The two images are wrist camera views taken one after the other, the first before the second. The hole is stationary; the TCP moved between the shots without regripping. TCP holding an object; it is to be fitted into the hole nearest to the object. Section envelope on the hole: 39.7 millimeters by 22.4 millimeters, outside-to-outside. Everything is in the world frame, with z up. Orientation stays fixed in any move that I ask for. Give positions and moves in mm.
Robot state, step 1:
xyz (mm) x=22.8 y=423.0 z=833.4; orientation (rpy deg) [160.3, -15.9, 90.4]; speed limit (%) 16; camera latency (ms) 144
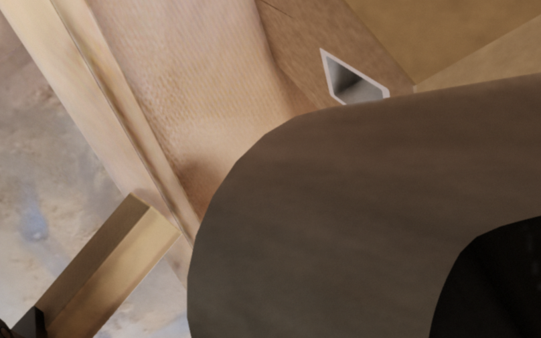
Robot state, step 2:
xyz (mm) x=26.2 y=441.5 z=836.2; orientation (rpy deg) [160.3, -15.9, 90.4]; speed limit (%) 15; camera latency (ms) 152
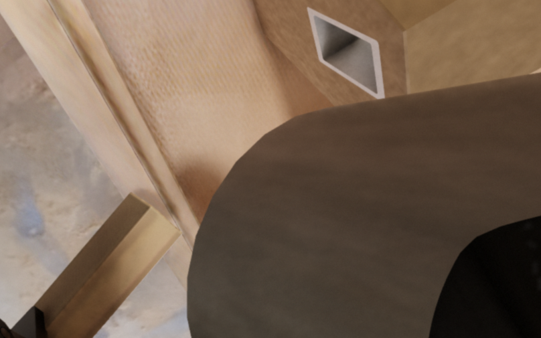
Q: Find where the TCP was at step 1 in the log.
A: x=22.8 y=423.0 z=833.4
